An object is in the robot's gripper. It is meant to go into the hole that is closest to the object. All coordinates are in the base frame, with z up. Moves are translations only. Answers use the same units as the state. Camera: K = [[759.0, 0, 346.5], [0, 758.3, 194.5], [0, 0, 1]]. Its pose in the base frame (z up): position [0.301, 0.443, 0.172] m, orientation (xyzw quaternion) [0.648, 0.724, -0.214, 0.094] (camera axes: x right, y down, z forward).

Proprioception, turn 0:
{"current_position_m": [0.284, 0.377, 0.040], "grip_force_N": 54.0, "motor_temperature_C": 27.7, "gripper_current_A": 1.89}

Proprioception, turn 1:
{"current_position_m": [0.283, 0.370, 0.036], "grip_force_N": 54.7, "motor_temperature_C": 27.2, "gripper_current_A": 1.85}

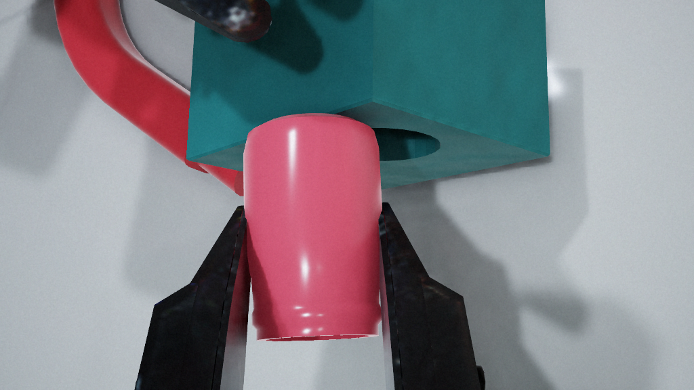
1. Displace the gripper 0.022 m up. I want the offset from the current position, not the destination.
[0.000, 0.000, 0.022]
